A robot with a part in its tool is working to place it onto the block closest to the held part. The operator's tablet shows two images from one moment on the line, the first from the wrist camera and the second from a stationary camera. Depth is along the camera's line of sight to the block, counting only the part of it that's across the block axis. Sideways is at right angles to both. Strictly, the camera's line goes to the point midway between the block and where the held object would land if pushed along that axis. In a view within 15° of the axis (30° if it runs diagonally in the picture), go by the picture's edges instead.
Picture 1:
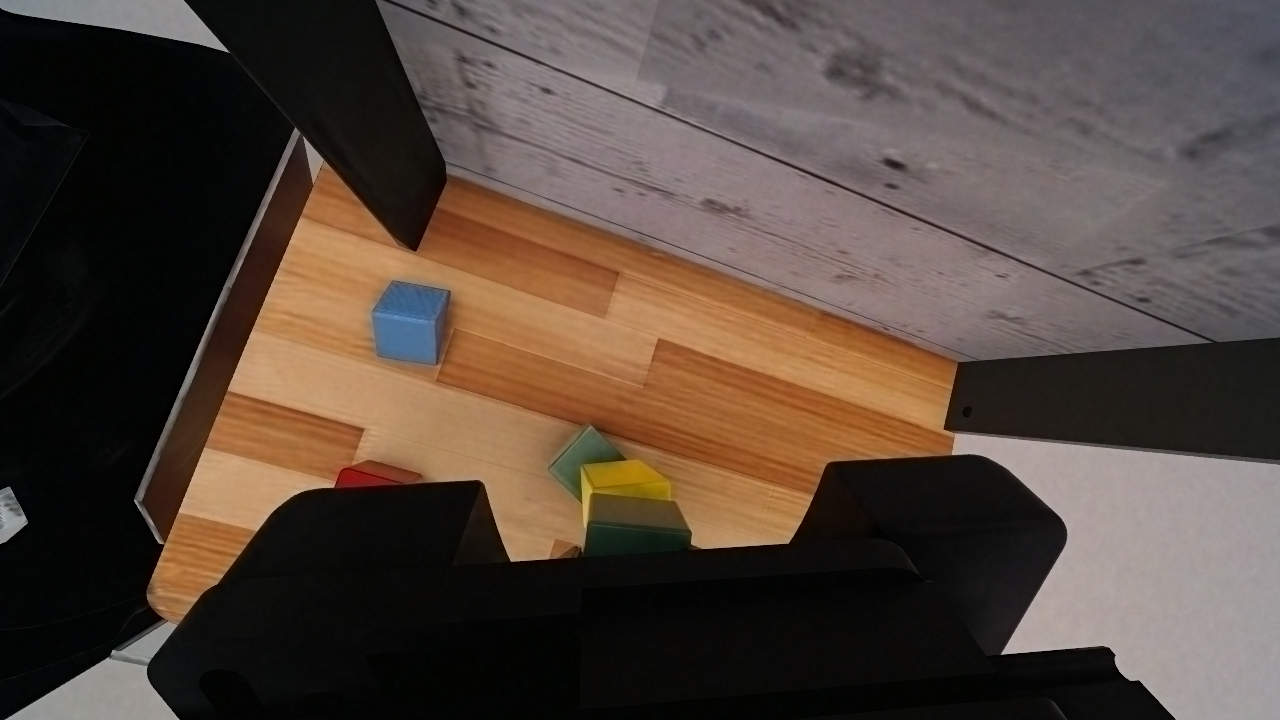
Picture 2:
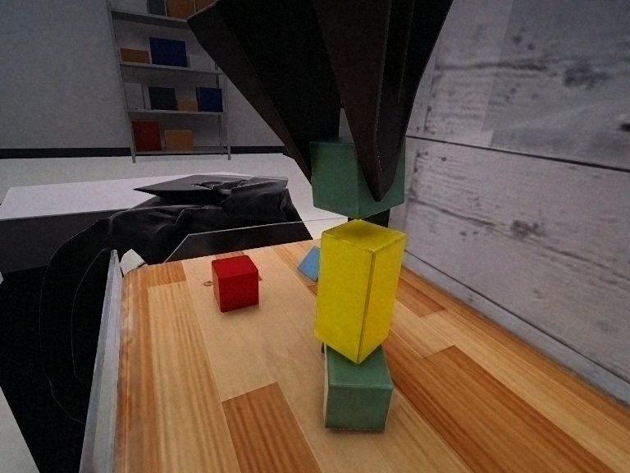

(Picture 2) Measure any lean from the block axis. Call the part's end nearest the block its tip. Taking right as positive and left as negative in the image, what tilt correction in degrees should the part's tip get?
-8°
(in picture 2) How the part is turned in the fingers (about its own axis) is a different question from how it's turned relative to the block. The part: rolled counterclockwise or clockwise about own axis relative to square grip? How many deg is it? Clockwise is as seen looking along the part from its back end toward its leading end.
clockwise, 9°
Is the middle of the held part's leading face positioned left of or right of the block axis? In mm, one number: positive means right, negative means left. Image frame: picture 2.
-4.3
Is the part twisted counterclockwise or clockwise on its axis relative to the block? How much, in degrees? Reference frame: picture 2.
clockwise, 10°
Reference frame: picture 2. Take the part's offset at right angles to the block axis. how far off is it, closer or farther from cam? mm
farther, 1.1 mm
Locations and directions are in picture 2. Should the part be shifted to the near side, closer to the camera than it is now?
Yes
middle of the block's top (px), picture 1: (634, 524)
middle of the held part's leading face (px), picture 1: (628, 539)
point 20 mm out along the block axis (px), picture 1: (645, 540)
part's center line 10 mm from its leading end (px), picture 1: (630, 551)
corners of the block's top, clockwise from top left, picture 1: (592, 488), (670, 480), (676, 560), (597, 570)
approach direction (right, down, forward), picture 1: [-0.18, 0.07, 0.98]
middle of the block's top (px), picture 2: (364, 232)
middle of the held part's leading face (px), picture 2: (358, 205)
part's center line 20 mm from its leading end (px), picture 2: (356, 160)
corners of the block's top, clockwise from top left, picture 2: (320, 231), (356, 217), (407, 233), (375, 251)
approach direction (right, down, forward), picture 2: [-0.05, 0.92, 0.39]
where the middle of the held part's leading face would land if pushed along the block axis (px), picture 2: (355, 230)
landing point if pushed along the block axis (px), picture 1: (623, 529)
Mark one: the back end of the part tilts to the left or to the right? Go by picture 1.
left
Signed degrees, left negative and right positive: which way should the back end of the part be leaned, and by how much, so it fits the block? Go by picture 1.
+8°
